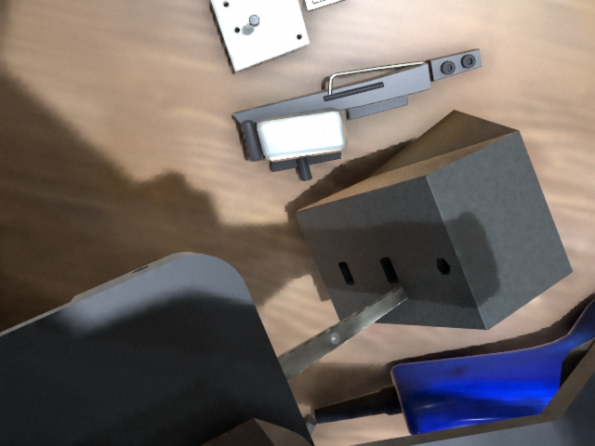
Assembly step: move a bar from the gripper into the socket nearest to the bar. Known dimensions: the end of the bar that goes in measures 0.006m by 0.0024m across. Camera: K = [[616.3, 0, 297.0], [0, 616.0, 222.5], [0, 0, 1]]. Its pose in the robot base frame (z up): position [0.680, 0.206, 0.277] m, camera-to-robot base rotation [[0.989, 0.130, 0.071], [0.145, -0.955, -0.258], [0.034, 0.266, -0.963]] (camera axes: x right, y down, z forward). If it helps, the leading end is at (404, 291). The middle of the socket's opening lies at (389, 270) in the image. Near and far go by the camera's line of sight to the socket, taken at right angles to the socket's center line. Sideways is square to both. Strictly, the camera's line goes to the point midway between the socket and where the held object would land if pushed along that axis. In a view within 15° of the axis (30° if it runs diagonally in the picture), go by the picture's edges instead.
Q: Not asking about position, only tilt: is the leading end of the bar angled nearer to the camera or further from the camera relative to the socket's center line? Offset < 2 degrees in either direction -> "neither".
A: neither
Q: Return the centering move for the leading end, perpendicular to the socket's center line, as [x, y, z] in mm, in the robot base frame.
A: [-5.8, 4.5, -5.7]
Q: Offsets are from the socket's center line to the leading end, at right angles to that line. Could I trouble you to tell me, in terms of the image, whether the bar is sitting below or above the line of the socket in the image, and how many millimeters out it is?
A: Below, 8.8 mm
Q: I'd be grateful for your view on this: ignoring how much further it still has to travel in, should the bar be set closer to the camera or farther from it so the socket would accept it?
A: farther
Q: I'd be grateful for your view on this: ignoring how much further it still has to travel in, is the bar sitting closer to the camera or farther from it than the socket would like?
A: closer
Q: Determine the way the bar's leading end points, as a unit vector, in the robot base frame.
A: [0.77, 0.37, -0.53]
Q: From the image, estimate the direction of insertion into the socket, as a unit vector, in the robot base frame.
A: [0.78, 0.36, -0.51]
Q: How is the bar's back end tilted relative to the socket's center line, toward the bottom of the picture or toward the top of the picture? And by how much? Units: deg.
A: Down, 1 degree
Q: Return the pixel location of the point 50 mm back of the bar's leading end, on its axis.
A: (288, 363)
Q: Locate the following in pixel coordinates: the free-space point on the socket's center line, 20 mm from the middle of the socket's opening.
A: (345, 294)
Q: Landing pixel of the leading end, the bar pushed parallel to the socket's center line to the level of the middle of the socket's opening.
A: (406, 290)
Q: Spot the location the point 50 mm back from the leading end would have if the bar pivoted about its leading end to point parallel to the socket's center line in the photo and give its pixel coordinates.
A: (286, 361)
